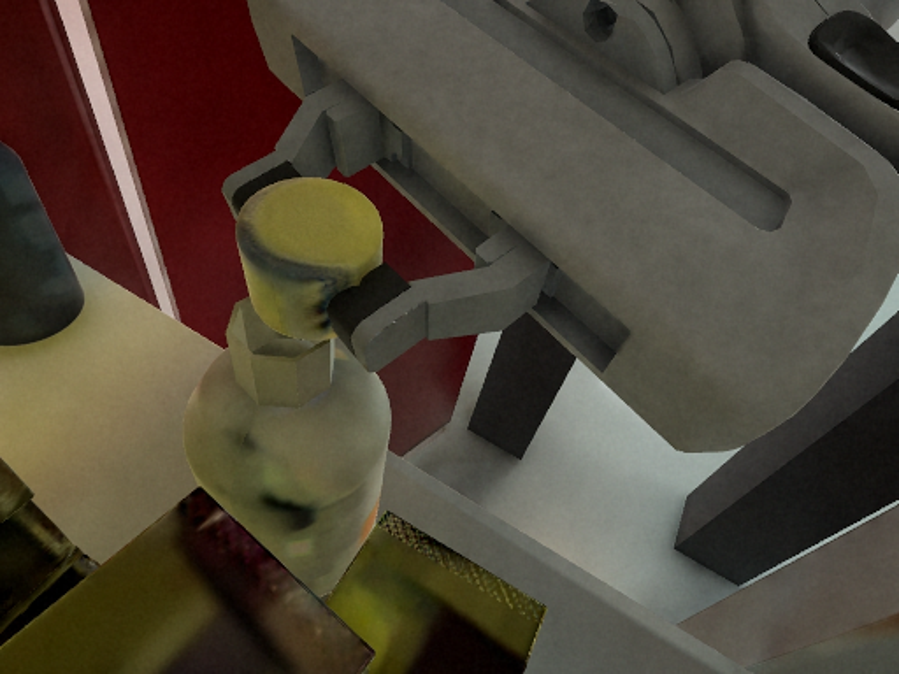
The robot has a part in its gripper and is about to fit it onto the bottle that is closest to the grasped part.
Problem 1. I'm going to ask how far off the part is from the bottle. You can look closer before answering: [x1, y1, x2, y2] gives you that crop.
[190, 160, 510, 480]
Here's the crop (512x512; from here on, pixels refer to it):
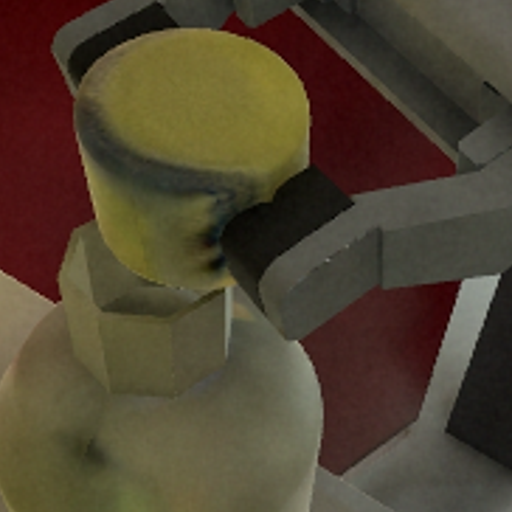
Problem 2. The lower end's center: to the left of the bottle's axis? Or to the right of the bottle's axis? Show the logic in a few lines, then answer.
Lower end at [203, 209], bottle at [149, 260]
Gap along the axis ≈ 5.9 mm
Pushed straight on, it lands at [204, 233]
Its miss has a component of 57.0 px to the right
Scale that way ≈ 6.1 px/mm
Offset = 57.0 / 6.1 = 9.3 mm
So: right
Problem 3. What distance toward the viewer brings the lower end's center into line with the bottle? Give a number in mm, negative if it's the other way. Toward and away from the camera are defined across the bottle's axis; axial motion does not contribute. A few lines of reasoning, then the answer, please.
Lower end at [203, 209], bottle at [149, 260]
Gap along the axis ≈ 5.9 mm
Pushed straight on, it lands at [204, 233]
Its miss has a component of 23.5 px away from the viewer
Scale that way ≈ 4.29 px/mm
Offset = 23.5 / 4.29 = 5.5 mm
So: +5.5
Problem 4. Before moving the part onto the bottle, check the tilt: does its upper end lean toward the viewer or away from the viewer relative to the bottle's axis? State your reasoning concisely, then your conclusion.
Lower end at [203, 209]
20 mm back along its center line: [196, 125]
If it were straight, that would be at [201, 114]
The difference has a component of 10.5 px toward the viewer
At about 4.25 px/mm, that's 10.5 / 4.25 = 2.5 mm
Its upper end leans asin(2.5 / 20) = 7° that way, so its lower end points away from the viewer
So: toward
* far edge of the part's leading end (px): [197, 135]
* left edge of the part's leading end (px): [97, 216]
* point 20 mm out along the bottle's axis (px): [140, 169]
